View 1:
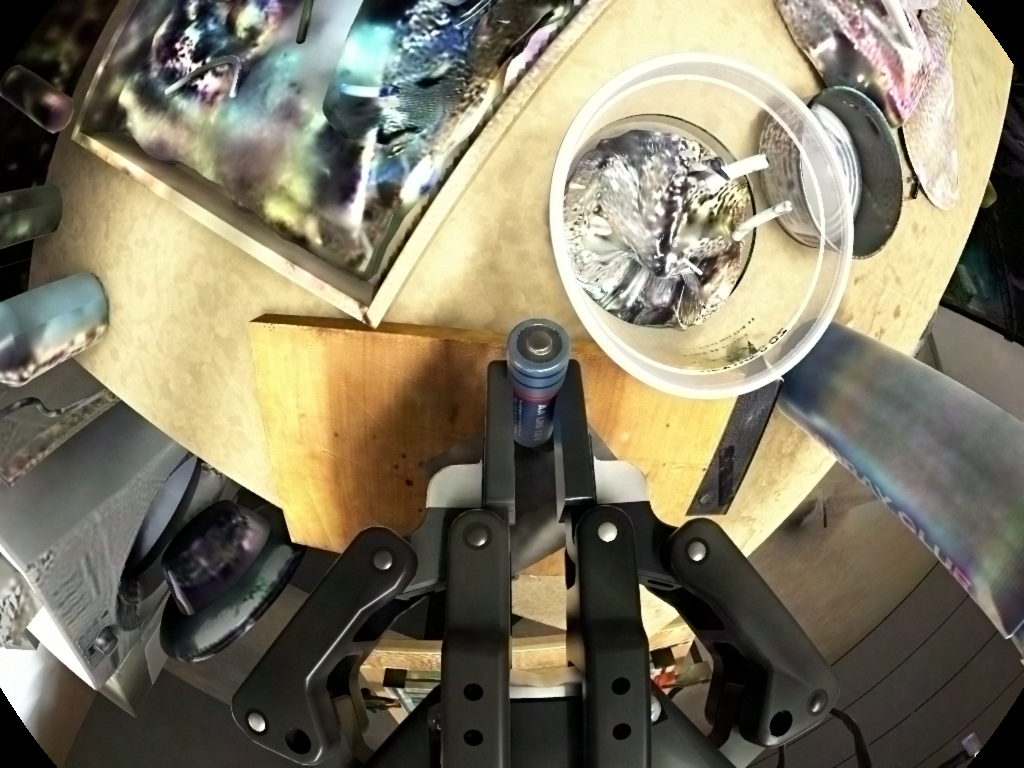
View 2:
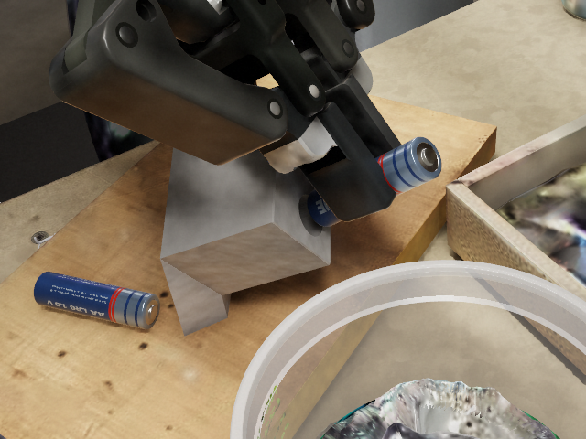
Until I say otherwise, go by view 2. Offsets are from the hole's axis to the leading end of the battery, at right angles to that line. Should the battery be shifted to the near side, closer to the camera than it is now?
Yes

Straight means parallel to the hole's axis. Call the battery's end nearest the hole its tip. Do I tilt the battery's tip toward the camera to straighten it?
Yes.

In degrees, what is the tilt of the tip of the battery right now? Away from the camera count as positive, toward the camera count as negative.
+16°

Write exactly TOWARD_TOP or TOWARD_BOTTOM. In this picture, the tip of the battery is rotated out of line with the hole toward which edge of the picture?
TOWARD_BOTTOM

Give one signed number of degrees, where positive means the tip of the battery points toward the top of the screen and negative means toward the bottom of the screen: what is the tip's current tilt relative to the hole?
-6

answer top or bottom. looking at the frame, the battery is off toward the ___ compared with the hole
top

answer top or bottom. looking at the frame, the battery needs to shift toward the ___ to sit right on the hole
bottom

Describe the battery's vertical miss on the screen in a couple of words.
Too far up
